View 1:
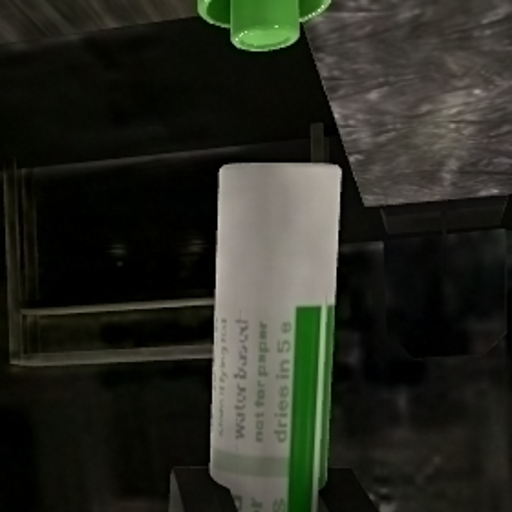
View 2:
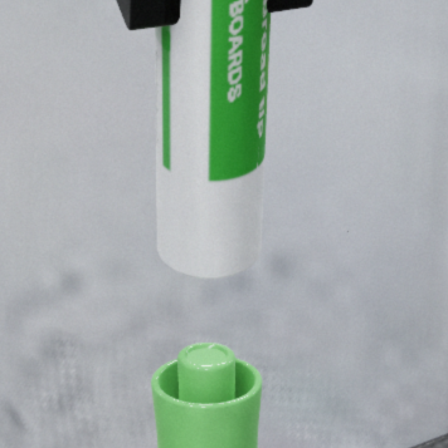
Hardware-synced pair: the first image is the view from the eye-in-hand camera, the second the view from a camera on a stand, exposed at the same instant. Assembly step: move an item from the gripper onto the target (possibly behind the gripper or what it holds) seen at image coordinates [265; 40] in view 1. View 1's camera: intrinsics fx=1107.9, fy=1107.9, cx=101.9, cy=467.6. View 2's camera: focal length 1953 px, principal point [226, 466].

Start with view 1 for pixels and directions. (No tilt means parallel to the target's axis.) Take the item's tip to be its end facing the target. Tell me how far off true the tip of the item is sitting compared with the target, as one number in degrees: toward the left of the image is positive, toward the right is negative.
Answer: -3.9°
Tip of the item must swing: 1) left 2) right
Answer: 1
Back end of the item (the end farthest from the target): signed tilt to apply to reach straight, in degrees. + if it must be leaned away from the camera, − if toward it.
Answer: -10.3°
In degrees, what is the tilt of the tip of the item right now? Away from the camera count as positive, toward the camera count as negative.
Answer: -10.3°
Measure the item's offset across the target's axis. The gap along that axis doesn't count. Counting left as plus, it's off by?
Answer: -1.6 mm
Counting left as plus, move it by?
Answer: 1.6 mm
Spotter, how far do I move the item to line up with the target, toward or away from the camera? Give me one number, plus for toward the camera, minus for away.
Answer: -1.7 mm
